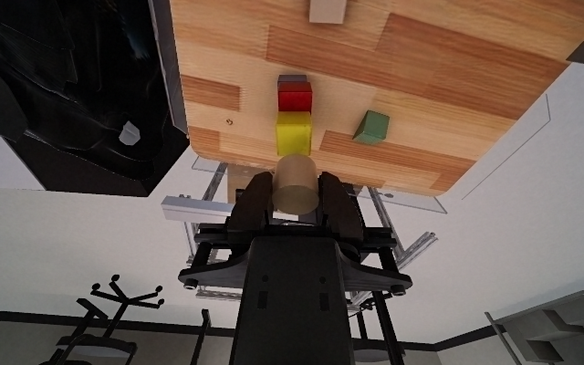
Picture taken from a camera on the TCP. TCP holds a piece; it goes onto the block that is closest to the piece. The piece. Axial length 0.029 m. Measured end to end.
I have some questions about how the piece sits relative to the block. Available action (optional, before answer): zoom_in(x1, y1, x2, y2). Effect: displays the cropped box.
zoom_in(240, 100, 360, 220)
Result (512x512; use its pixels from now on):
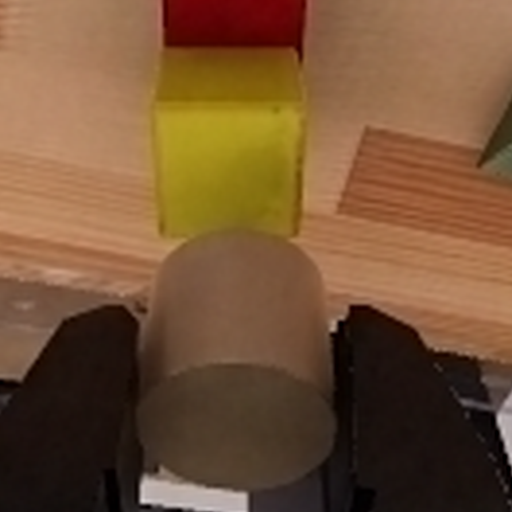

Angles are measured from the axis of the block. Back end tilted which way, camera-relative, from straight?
Away from the camera.

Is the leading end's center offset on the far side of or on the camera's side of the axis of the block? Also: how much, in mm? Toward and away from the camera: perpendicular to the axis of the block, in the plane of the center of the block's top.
Far side, 4.0 mm

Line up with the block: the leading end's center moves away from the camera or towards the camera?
Towards
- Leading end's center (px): (238, 297)
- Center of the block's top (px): (227, 178)
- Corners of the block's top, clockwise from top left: (148, 107), (305, 106), (298, 241), (158, 242)
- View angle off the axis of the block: 29°
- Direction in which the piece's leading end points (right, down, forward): [0.03, -0.71, 0.71]
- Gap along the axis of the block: 32.2 mm
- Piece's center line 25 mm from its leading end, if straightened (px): (237, 402)
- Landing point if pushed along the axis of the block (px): (238, 196)
